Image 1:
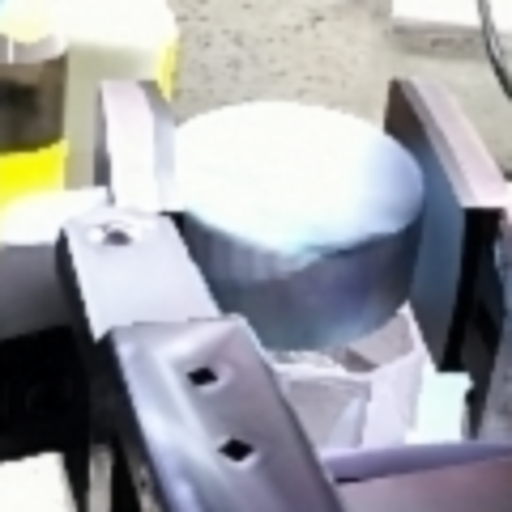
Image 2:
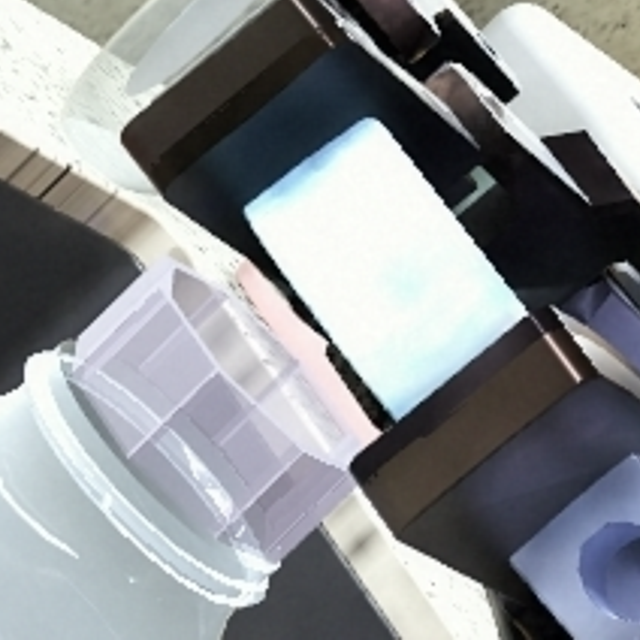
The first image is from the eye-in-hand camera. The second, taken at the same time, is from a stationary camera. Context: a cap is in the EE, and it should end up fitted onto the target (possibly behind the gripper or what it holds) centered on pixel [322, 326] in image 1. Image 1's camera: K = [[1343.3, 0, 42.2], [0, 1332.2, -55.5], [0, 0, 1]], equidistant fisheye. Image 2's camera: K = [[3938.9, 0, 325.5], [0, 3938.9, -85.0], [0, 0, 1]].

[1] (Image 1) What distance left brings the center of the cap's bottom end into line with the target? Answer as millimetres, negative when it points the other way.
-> -6.4
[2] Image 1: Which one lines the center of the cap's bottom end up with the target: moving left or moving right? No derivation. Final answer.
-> right
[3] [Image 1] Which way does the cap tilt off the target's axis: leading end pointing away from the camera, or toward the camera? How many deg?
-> away, 12 deg
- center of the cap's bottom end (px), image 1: [277, 267]
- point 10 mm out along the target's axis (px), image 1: [333, 253]
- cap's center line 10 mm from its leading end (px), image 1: [287, 199]
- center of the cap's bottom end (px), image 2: [354, 357]
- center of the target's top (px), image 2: [262, 365]
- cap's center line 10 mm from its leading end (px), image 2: [445, 287]
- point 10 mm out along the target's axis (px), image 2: [341, 288]
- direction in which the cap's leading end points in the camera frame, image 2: [-0.79, 0.61, -0.02]
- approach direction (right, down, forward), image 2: [-0.70, 0.70, 0.14]
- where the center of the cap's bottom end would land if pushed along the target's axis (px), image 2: [295, 414]
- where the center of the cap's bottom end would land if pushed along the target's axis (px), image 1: [270, 320]
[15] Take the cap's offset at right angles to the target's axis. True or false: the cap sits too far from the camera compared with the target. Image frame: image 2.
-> False
